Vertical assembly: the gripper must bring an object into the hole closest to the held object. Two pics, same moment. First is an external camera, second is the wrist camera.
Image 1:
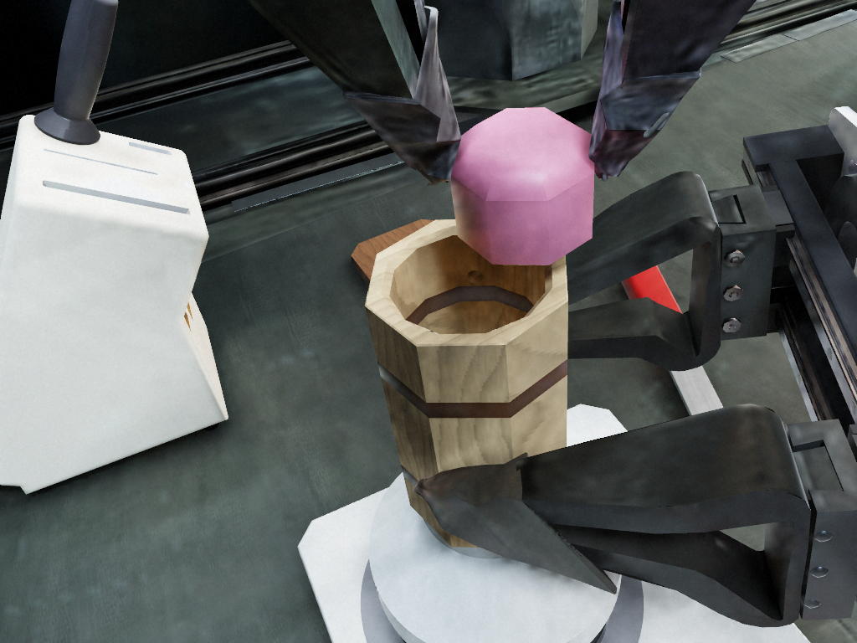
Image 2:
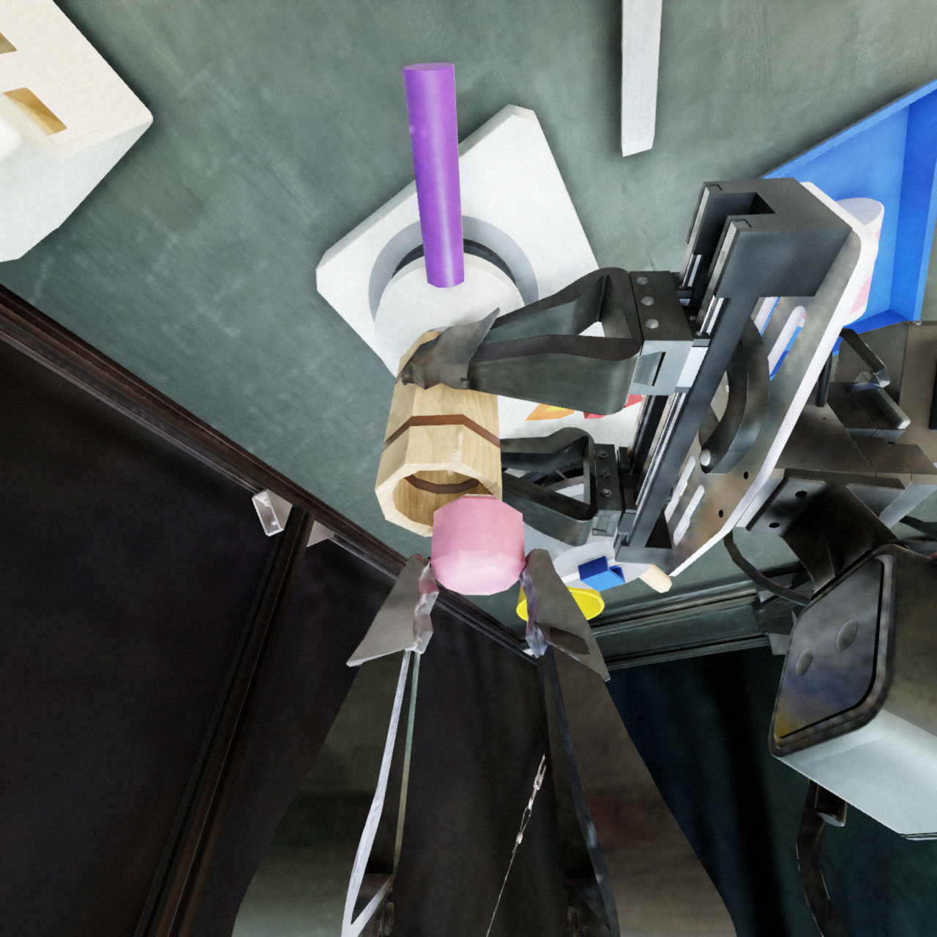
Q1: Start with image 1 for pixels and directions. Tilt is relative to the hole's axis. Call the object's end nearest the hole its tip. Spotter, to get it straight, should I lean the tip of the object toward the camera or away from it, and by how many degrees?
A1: Toward the camera, 5.8°

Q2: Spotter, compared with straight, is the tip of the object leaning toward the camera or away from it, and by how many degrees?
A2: Away from the camera, 5.8°

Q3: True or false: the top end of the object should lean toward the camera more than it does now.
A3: False

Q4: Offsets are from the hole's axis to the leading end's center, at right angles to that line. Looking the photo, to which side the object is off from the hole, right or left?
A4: Right

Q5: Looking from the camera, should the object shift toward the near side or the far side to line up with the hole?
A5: Near side
